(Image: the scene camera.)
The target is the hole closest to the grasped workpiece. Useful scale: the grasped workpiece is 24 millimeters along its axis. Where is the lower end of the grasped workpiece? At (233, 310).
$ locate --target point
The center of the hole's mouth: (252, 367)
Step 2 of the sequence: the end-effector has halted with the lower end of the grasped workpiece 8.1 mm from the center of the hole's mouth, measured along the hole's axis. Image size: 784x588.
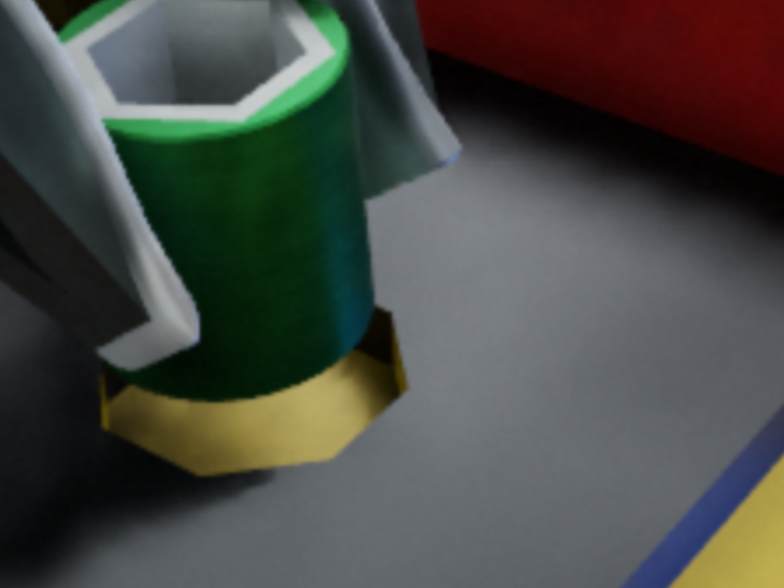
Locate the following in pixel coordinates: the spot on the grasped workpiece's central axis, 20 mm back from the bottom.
(202, 97)
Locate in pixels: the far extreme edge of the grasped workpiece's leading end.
(225, 227)
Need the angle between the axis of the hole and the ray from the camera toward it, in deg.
51 deg
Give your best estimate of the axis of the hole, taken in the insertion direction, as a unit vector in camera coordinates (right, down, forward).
[0.01, 0.81, 0.59]
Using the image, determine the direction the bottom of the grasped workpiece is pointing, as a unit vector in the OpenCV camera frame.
[0.03, 0.80, 0.60]
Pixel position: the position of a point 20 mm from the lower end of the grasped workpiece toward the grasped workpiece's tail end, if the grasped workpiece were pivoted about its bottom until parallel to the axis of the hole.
(210, 94)
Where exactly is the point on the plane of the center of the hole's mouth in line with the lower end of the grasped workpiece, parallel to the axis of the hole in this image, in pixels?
(242, 390)
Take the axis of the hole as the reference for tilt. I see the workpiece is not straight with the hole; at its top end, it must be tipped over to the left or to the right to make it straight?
It must be tipped to the right.
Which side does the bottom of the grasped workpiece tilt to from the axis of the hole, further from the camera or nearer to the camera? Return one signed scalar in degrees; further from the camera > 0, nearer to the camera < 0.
1
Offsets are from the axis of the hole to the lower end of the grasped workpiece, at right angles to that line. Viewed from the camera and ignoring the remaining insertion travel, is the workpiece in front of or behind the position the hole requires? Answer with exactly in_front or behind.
in_front
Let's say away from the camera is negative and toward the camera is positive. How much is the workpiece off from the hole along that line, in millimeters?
+3 mm
